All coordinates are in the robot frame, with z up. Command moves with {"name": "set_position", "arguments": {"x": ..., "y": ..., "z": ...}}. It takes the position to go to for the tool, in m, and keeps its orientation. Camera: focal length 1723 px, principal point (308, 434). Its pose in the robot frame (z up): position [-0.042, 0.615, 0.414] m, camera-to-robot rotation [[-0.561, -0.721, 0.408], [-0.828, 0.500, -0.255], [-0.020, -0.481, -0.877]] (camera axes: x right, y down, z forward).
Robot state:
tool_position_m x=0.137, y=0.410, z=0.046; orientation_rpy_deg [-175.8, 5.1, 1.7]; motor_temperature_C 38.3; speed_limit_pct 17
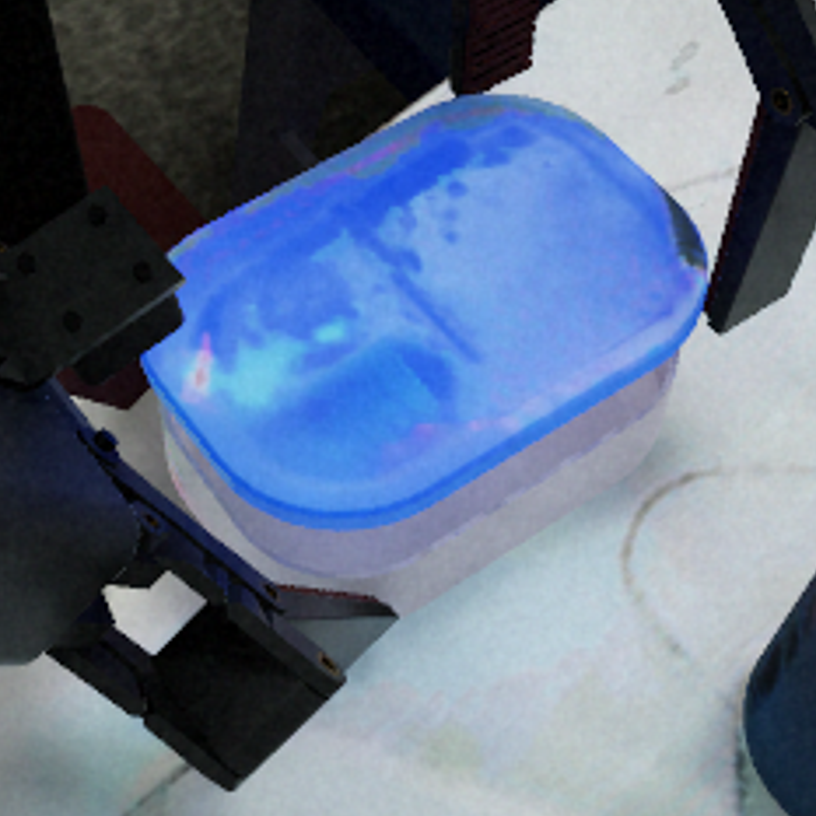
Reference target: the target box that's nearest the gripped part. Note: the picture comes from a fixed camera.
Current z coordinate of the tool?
0.046

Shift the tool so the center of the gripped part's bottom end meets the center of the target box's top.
{"name": "set_position", "arguments": {"x": 0.136, "y": 0.410, "z": 0.021}}

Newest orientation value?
[-175.8, 5.1, 1.7]
